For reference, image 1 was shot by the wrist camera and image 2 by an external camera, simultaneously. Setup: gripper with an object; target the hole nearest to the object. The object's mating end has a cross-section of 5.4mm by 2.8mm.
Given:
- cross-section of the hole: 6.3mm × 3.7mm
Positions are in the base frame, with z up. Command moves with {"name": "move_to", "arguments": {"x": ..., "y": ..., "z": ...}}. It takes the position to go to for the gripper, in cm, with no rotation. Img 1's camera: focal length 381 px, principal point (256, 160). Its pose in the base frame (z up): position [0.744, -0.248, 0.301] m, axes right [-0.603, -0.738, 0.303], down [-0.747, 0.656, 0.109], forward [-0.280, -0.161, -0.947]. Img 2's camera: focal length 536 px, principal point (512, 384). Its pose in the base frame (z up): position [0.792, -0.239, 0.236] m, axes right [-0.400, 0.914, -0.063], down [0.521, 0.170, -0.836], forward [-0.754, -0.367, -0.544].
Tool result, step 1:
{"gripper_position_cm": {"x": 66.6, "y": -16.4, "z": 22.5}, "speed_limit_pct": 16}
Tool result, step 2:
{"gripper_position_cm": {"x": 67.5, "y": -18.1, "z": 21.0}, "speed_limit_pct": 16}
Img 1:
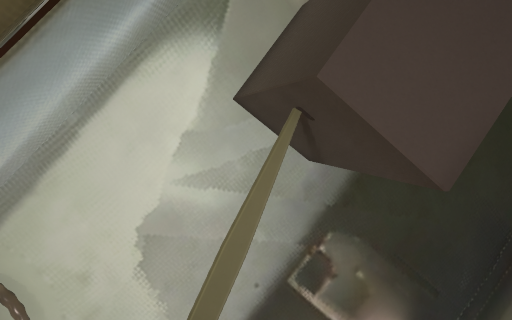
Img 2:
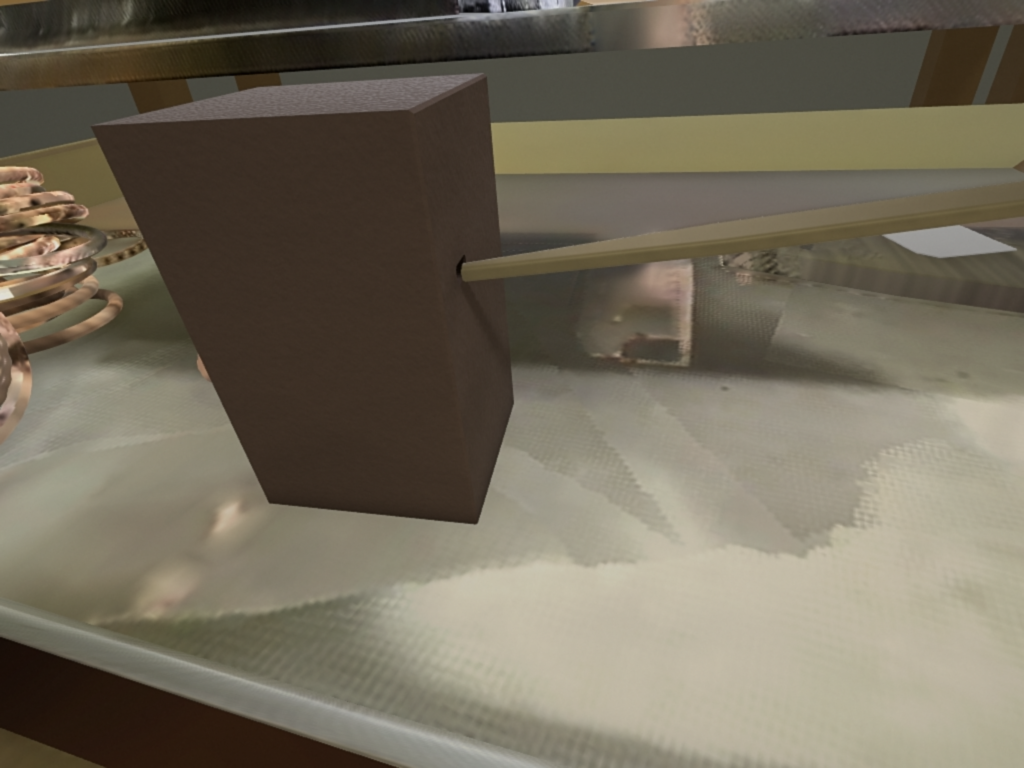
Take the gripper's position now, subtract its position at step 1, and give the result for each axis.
{"x": 0.9, "y": -1.7, "z": -1.5}
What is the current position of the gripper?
{"x": 67.5, "y": -18.1, "z": 21.0}
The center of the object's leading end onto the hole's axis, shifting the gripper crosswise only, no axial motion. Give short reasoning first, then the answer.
Now at {"x": 67.5, "y": -18.1, "z": 21.0}
Move by {"x": -0.3, "y": -0.1, "z": -0.1}
x: 67.5 - 0.3 = 67.2
y: -18.1 - 0.1 = -18.2
z: 21.0 - 0.1 = 20.9
=> {"name": "move_to", "arguments": {"x": 67.2, "y": -18.2, "z": 20.9}}
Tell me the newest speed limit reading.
16%
